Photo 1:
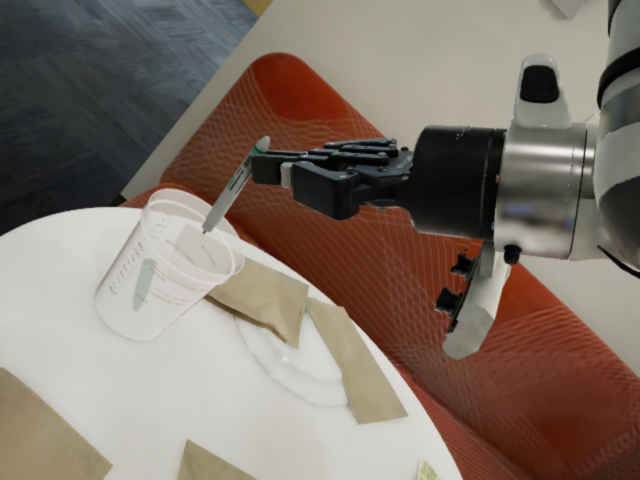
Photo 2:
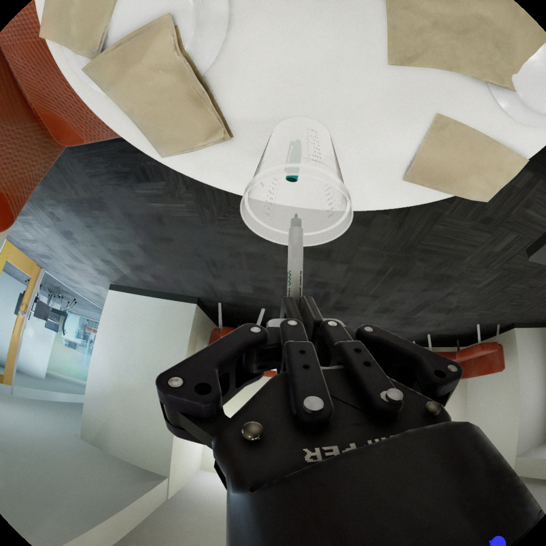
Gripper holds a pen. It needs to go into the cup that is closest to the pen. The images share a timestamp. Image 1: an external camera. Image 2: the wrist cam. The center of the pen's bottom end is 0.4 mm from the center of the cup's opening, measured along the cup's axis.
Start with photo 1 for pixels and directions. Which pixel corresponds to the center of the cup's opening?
(198, 230)

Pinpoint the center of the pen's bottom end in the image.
(203, 233)

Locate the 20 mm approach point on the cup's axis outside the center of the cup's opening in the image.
(212, 214)

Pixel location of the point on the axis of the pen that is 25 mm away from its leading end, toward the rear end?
(217, 212)

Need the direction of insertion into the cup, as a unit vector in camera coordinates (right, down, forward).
[-0.65, 0.64, 0.41]

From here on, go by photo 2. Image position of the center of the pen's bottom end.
(296, 213)

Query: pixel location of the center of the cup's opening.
(296, 216)

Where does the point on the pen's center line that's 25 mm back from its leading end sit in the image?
(295, 240)

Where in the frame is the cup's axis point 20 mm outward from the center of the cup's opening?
(294, 236)

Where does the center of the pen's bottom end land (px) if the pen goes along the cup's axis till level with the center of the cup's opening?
(296, 213)

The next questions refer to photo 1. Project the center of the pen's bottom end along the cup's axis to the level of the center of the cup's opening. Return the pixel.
(202, 234)

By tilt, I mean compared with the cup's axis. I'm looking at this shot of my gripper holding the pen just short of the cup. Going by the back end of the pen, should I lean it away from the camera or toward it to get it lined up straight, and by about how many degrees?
Away from the camera, 2.7°

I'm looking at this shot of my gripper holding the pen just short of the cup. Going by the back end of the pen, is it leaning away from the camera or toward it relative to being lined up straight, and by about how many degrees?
Toward the camera, 2.7°

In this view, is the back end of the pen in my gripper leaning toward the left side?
Yes
